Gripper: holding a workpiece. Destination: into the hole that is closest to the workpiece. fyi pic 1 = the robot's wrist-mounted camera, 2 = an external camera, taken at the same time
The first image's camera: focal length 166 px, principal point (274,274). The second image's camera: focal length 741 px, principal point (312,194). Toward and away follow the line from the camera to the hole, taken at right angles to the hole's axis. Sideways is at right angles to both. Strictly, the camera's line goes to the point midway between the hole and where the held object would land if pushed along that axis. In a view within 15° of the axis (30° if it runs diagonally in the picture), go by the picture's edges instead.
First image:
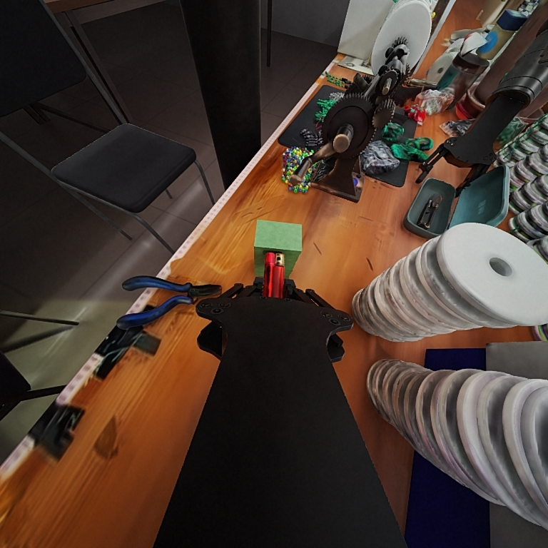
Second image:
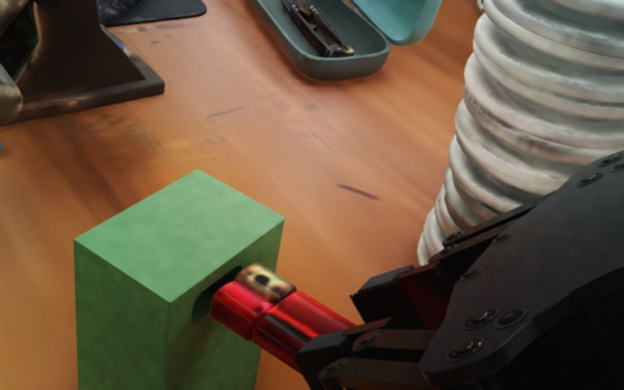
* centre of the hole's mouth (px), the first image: (272,253)
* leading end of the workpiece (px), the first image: (275,254)
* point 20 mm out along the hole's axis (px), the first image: (271,269)
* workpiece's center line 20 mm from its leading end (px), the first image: (274,270)
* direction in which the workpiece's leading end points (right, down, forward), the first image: [0.07, -0.91, 0.41]
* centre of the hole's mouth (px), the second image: (217,293)
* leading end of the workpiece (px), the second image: (231,286)
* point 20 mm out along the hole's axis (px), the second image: (273,328)
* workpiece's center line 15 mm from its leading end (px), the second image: (272,312)
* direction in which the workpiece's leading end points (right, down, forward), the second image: [-0.81, -0.44, 0.39]
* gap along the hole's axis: 2.2 mm
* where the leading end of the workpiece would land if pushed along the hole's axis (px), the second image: (225,282)
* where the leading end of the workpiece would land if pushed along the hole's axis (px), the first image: (275,252)
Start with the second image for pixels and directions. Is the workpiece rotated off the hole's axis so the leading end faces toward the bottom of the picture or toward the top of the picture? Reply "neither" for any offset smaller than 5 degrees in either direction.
neither
